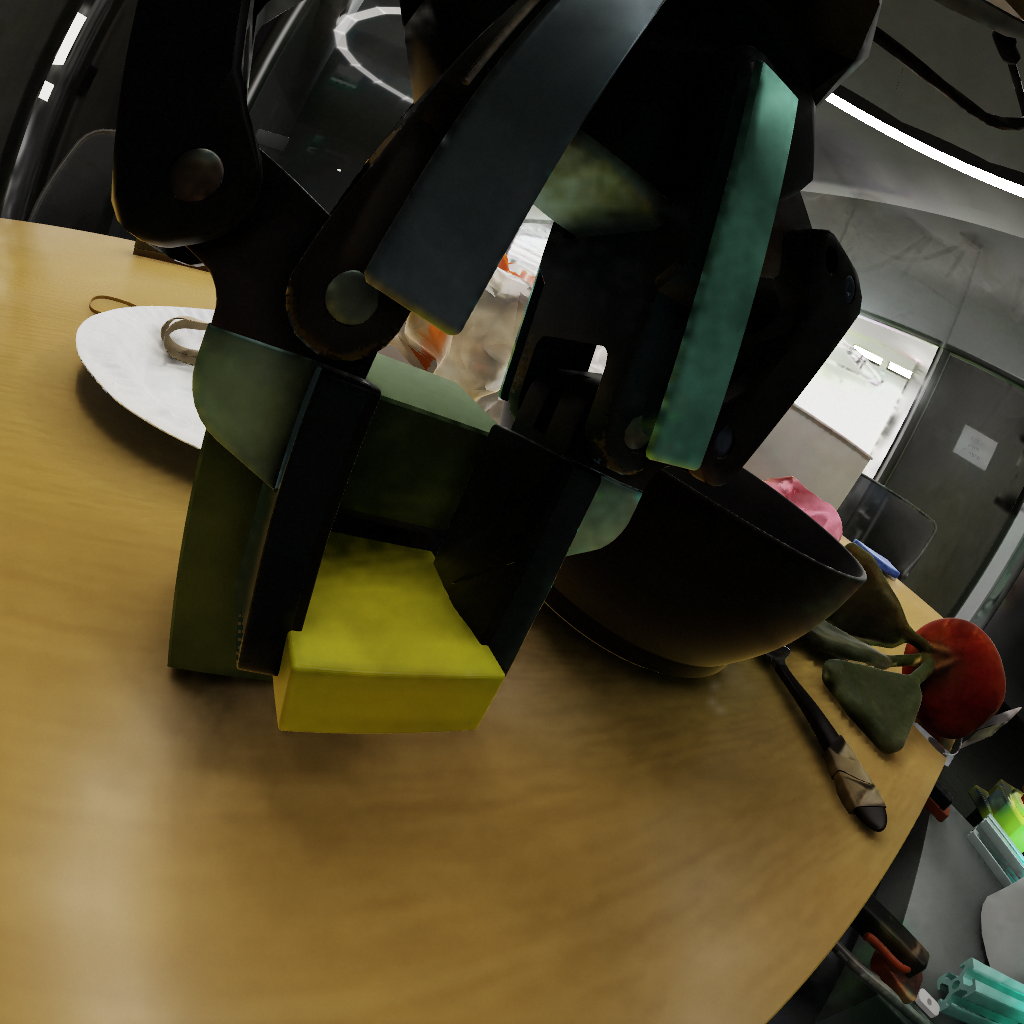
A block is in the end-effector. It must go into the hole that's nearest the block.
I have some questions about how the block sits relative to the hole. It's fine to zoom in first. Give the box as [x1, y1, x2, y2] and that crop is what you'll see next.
[160, 450, 480, 770]
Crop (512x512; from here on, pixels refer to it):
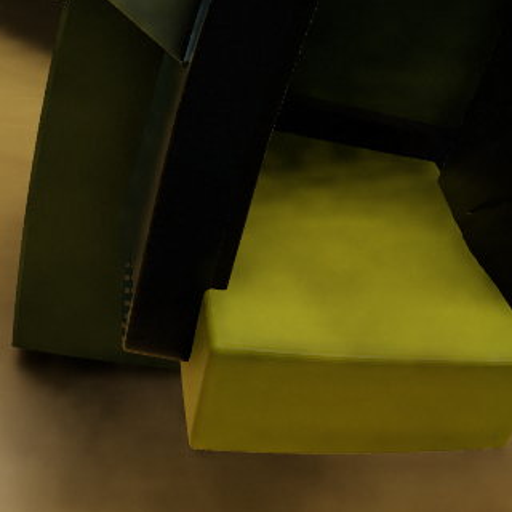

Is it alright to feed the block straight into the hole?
No. Tilt the block's rear end 4° farther from the camera, pivoting on its leading end. Then guide it straight in.

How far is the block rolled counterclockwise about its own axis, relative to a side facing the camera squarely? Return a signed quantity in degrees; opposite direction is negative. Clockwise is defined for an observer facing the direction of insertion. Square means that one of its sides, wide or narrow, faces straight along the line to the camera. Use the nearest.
-31

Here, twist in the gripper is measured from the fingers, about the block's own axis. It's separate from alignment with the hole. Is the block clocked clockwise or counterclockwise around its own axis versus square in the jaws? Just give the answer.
Counterclockwise
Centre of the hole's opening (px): x=299, y=155
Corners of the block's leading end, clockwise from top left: x=193, y=110, x=437, y=159, x=403, y=239, x=170, y=202
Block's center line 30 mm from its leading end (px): x=372, y=386
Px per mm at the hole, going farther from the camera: 7.1
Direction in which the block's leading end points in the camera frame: [-0.42, -0.46, 0.78]
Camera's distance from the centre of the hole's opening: 9.3 cm
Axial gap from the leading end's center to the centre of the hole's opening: 5.4 mm
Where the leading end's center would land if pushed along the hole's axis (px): x=298, y=152
